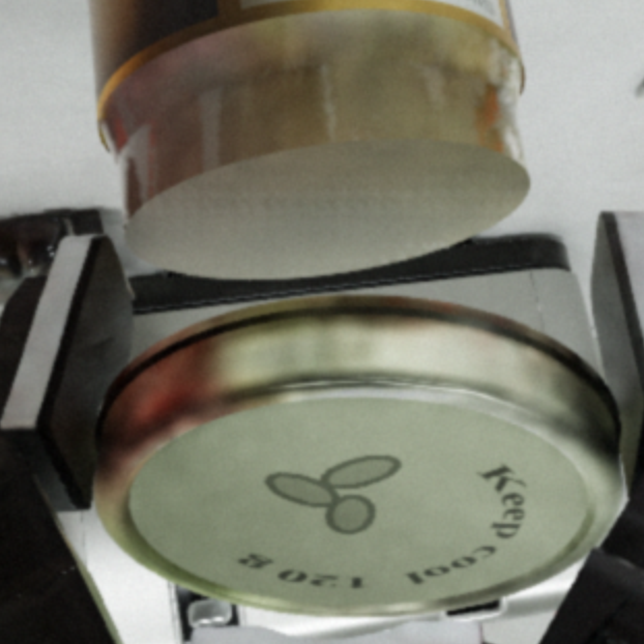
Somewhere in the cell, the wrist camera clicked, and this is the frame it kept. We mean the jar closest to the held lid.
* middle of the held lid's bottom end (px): (360, 449)
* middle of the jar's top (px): (331, 220)
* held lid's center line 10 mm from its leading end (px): (360, 513)
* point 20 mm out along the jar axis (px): (347, 337)
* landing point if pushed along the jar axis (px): (324, 197)
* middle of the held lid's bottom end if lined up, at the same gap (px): (365, 457)

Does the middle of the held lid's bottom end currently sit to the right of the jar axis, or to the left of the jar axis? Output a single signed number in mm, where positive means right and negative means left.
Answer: -0.6

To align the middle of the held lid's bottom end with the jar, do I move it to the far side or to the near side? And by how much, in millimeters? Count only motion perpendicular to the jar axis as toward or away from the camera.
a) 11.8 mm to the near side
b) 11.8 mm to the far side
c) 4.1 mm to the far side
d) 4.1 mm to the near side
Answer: b

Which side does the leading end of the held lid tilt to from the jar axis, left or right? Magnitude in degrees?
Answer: 7.5° right

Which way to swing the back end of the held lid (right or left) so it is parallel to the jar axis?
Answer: right

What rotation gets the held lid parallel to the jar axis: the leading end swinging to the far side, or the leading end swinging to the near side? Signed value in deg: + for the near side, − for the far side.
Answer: 23.8

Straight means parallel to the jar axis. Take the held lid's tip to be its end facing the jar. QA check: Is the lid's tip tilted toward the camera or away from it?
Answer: The tip is tilted 23.8° away from the camera.
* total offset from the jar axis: 11.8 mm
